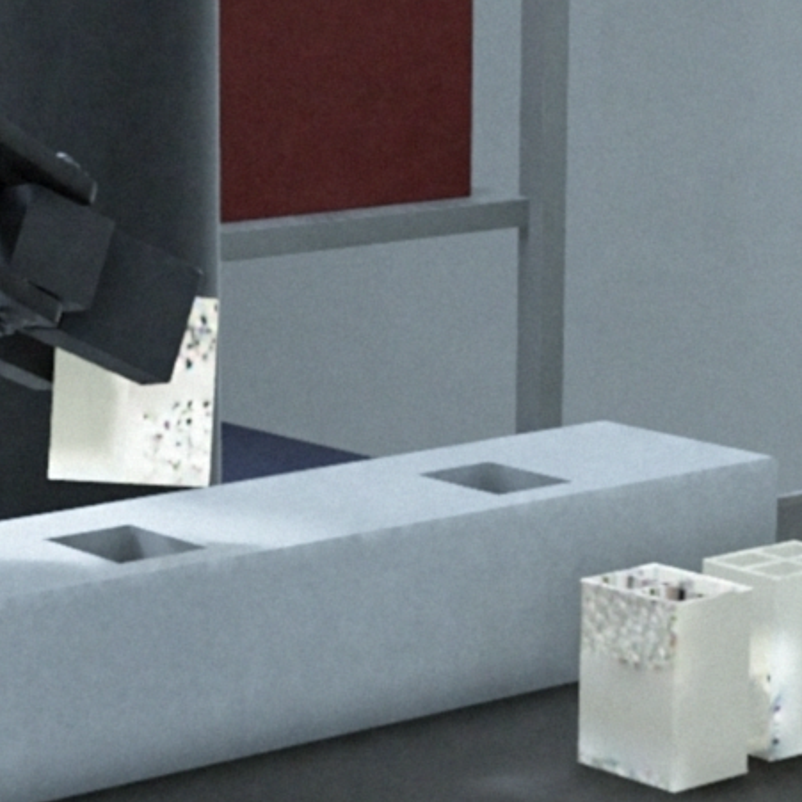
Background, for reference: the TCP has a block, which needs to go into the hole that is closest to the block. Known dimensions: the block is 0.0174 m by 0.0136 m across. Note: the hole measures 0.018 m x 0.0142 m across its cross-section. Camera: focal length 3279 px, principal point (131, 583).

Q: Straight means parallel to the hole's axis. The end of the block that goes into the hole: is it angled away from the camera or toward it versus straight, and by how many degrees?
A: Toward the camera, 12°

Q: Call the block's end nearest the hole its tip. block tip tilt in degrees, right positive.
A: -4

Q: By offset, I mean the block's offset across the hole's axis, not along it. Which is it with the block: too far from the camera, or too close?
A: Too close to the camera, 1.6 mm.

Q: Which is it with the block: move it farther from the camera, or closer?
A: Move it farther from the camera, 1.6 mm.

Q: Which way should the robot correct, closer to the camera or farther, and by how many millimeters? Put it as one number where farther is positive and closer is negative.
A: +1.6 mm
